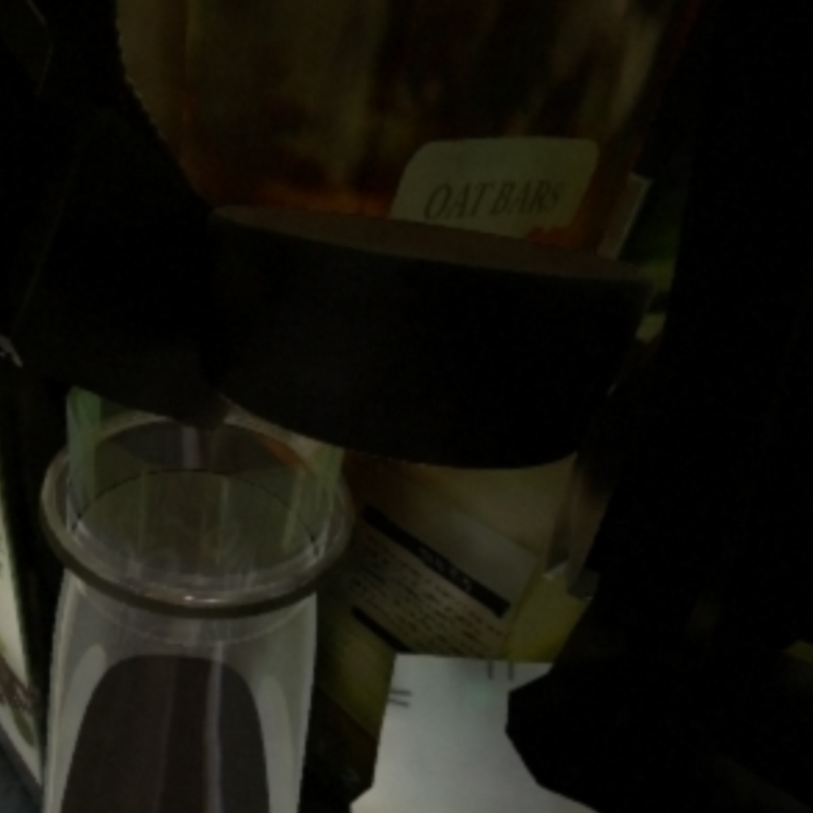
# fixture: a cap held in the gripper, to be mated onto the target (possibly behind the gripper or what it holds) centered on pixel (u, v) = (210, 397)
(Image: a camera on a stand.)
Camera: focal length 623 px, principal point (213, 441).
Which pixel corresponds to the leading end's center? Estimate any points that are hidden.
(380, 386)
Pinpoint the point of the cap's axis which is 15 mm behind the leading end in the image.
(415, 236)
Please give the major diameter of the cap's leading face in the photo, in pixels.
395 px
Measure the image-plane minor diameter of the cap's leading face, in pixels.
115 px
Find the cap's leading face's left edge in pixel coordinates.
(200, 358)
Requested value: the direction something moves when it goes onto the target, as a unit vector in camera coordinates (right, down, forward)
[-0.10, 0.83, 0.55]
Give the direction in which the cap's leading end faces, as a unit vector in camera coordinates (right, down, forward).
[-0.11, 0.91, 0.41]
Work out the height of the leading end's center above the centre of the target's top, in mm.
7 mm
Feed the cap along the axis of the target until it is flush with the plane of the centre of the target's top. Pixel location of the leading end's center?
(364, 444)
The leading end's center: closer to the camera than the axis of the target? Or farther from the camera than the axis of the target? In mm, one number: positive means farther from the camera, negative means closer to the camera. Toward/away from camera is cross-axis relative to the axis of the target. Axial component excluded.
-4
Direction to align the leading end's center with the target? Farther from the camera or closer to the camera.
farther
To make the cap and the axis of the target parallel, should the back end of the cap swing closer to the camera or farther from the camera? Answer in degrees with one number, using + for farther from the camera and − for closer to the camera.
-9
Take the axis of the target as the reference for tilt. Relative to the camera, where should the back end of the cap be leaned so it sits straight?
Toward the camera
